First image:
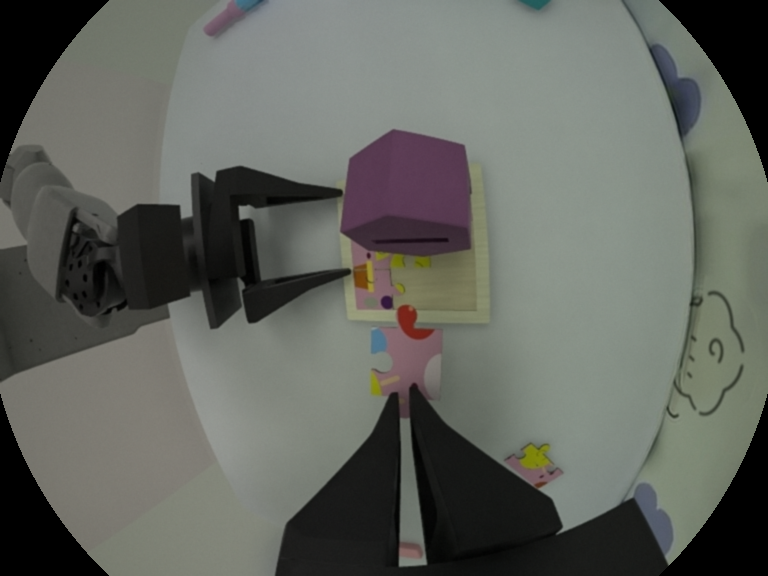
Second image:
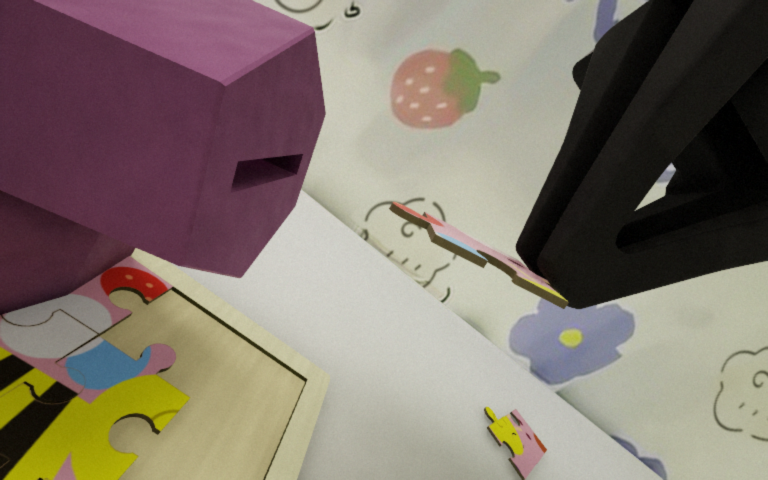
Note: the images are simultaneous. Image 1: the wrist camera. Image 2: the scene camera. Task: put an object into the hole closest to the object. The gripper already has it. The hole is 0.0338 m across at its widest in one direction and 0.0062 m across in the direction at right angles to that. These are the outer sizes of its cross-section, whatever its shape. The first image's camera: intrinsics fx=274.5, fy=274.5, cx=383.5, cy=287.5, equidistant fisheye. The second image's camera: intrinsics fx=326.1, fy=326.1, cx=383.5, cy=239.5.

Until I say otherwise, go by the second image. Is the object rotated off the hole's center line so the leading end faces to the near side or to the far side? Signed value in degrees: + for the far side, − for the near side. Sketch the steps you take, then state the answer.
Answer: If it were straight, the object would be seen about 90° from end-on
It's seen about 93° from end-on
Its rear end leans 93 - 90 = 3° to the far side, so its leading end points to the near side
Answer: -3
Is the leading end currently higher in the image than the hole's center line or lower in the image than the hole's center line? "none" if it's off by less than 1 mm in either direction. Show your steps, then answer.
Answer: Leading end at (390, 205), hole at (274, 169)
Gap along the axis ≈ 27.8 mm
Pushed straight in, it lands at (279, 156)
Its miss has a component of 13.8 px toward the top of the picture
Scale that way ≈ 4.39 px/mm
Offset = 13.8 / 4.39 = 3.1 mm
Answer: Higher
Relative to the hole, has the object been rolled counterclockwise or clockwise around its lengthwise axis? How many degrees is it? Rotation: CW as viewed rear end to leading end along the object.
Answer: Clockwise, 5°
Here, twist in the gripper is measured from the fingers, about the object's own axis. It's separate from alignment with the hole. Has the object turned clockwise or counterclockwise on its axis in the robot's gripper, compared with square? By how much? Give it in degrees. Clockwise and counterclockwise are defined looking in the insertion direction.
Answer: Counterclockwise, 14°
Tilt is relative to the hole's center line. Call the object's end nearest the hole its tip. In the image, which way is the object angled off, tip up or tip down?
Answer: Tip up
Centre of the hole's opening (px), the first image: (409, 240)
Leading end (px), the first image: (406, 304)
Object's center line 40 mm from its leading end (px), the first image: (405, 399)
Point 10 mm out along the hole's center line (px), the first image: (408, 263)
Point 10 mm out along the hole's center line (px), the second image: (314, 187)
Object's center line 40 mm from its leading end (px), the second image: (538, 280)
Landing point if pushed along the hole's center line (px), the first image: (409, 238)
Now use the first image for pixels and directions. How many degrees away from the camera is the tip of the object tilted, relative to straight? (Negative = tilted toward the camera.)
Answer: -3°
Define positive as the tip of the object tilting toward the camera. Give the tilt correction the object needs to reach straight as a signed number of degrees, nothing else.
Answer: -3
